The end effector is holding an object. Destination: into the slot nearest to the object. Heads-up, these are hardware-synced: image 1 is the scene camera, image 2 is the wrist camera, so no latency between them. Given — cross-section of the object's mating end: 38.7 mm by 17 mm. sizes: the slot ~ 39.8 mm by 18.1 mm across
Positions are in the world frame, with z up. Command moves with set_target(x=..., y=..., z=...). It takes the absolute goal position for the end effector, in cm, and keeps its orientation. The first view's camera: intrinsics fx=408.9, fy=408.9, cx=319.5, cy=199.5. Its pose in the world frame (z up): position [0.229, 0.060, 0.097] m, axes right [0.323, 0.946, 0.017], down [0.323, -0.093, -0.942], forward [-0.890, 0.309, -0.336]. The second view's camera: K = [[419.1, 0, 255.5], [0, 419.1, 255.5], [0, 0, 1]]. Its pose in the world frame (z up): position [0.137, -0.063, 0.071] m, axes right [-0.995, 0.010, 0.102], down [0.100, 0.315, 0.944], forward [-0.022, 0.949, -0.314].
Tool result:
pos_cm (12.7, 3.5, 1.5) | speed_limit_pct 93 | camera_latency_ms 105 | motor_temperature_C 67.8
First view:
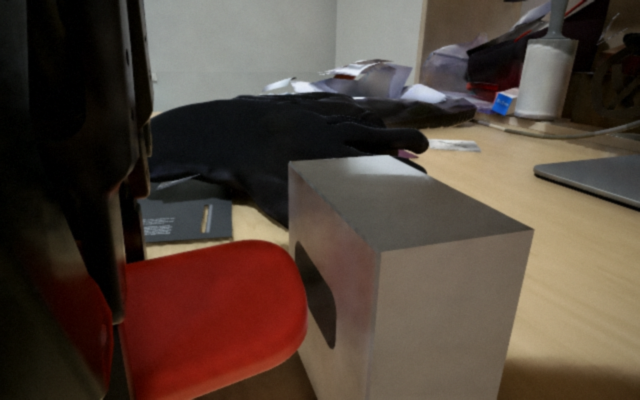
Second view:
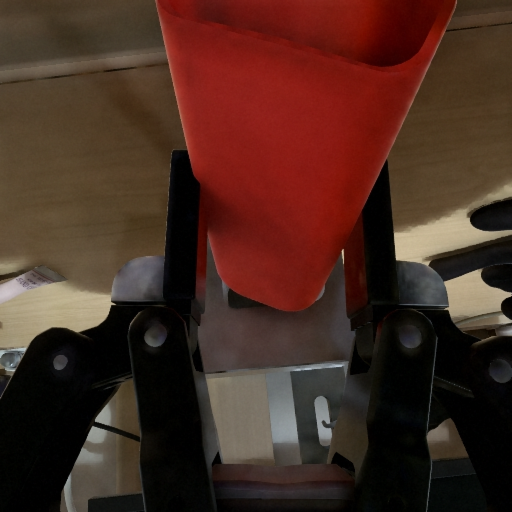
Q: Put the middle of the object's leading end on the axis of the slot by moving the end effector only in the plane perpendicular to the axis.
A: set_target(x=12.4, y=3.5, z=1.2)
